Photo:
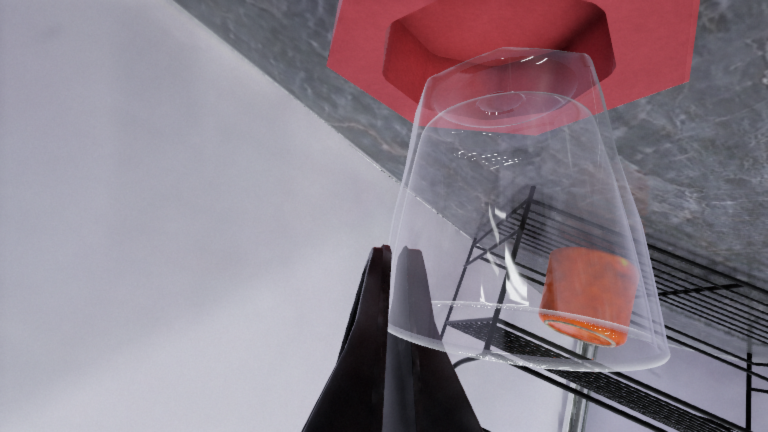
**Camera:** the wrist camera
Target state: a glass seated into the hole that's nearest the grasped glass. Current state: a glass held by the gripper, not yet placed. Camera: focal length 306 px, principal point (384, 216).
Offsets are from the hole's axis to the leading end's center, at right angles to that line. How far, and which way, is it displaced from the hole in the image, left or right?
6.8 mm right

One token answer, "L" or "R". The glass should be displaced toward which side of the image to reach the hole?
L

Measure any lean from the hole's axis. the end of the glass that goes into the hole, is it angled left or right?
left

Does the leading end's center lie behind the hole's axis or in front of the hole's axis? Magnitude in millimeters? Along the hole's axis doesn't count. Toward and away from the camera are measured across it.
behind, 7.9 mm

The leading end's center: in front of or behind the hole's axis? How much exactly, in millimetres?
behind, 7.9 mm

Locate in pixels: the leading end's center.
(500, 99)

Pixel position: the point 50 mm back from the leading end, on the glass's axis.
(500, 229)

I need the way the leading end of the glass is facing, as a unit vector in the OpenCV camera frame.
[0.05, -0.99, 0.13]

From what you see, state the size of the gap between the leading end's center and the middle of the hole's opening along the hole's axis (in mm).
5.2 mm

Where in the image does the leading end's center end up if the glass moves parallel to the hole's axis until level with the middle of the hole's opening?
(501, 86)

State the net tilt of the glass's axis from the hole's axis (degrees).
8°
